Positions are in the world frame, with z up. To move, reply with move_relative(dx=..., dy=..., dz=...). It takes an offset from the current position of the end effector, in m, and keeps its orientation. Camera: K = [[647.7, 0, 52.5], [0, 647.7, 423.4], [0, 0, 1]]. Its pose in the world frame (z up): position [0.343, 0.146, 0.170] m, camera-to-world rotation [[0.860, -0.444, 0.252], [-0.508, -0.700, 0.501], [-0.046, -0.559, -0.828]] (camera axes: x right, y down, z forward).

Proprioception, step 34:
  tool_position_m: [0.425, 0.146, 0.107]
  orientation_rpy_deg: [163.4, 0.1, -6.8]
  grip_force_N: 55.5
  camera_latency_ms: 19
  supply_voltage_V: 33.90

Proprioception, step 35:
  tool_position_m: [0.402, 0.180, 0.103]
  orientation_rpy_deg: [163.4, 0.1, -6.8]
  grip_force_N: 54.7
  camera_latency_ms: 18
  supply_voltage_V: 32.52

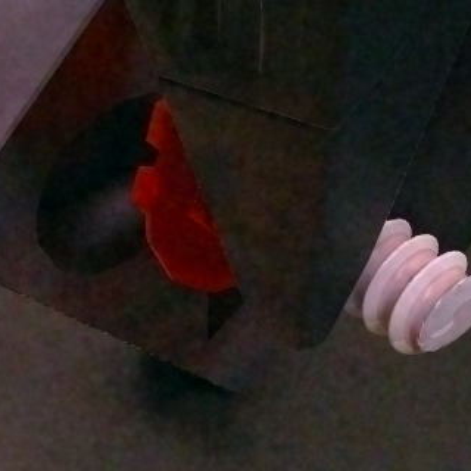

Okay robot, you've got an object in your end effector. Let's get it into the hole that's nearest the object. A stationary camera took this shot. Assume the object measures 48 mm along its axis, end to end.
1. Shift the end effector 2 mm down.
move_relative(dx=0.000, dy=0.000, dz=-0.002)

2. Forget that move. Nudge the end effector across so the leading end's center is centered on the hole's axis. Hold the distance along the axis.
move_relative(dx=-0.007, dy=0.000, dz=-0.012)
